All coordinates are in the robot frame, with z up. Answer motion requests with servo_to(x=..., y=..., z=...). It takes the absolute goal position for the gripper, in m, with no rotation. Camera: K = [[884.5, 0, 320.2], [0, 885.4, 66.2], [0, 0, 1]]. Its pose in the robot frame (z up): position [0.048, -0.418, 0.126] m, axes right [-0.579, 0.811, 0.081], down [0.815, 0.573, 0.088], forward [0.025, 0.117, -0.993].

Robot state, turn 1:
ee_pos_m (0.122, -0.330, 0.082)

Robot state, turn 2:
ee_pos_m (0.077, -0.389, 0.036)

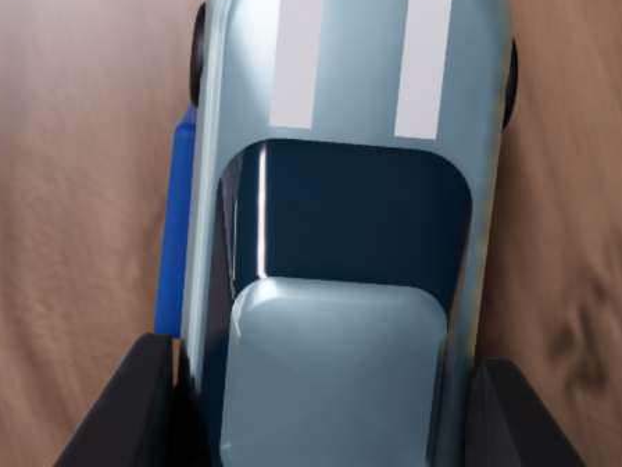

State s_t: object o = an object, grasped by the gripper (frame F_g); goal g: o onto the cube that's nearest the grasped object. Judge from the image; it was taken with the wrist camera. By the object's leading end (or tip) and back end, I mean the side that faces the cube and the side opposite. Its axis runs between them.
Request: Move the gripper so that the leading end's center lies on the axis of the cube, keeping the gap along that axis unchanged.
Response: servo_to(x=0.081, y=-0.394, z=0.036)

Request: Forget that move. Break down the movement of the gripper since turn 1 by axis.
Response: (-0.045, -0.059, -0.046)

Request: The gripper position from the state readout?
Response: (0.077, -0.389, 0.036)

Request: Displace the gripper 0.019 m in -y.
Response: servo_to(x=0.077, y=-0.408, z=0.036)
